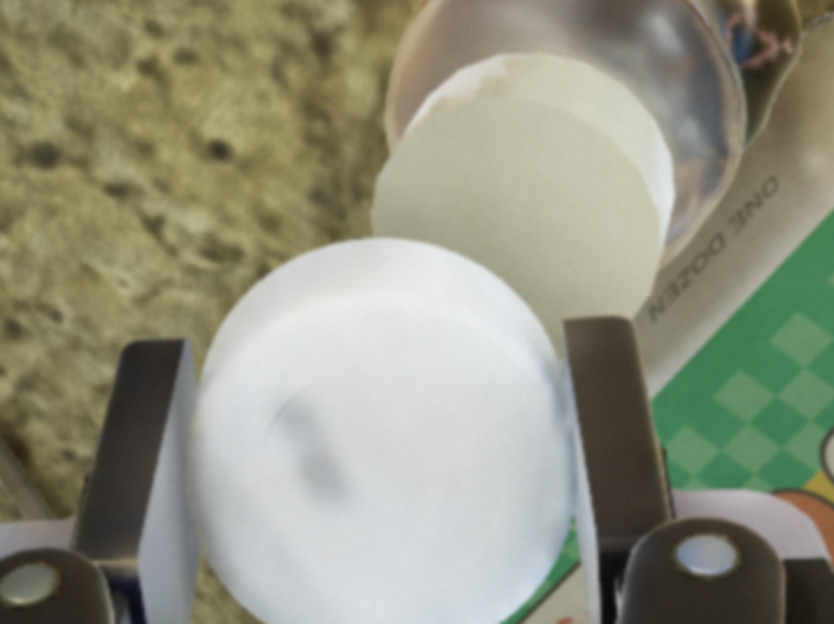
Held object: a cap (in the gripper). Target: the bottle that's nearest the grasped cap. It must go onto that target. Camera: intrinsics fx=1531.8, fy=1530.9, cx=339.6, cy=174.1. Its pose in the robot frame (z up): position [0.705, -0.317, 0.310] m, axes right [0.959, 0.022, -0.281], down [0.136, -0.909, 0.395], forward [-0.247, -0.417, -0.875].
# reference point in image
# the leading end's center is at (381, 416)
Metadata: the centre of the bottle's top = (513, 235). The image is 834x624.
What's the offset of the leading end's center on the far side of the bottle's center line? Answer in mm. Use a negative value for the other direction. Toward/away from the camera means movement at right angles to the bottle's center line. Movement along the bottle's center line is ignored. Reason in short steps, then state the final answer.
Leading end at (381, 416), bottle at (513, 235)
Gap along the axis ≈ 24.6 mm
Pushed straight on, it lands at (432, 311)
Its miss has a component of 103.1 px away from the camera
Scale that way ≈ 7.07 px/mm
Offset = 103.1 / 7.07 = 14.6 mm
Answer: +14.6
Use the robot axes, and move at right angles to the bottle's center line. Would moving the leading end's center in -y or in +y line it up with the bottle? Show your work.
Move right ≈ 5.2 mm, along [0.95, -0.31, 0.00]
Move away from the camera ≈ -14.6 mm, along [-0.31, -0.95, 0.00]
y: 5.2 × -0.31 + -14.6 × -0.95 = 12.3 mm
Answer: +y
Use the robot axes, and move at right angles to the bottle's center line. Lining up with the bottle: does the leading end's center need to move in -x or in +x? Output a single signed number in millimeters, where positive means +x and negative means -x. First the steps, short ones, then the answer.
Move right ≈ 5.2 mm, along [0.95, -0.31, 0.00]
Move away from the camera ≈ -14.6 mm, along [-0.31, -0.95, 0.00]
x: 5.2 × 0.95 + -14.6 × -0.31 = 9.5 mm
Answer: +9.5
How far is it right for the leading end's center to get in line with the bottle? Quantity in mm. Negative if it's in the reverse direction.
+5.2
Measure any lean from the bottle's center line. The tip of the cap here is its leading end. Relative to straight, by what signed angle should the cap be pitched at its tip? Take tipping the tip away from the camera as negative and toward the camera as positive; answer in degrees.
+17°
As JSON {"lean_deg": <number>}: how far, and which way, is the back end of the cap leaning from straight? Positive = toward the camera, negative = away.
{"lean_deg": 17}
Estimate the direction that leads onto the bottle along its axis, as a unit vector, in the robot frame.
[0.00, 0.00, -1.00]
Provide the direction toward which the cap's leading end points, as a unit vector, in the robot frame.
[-0.24, -0.22, -0.95]
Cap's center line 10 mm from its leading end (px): (380, 450)
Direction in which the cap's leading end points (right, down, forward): [0.04, -0.20, 0.98]
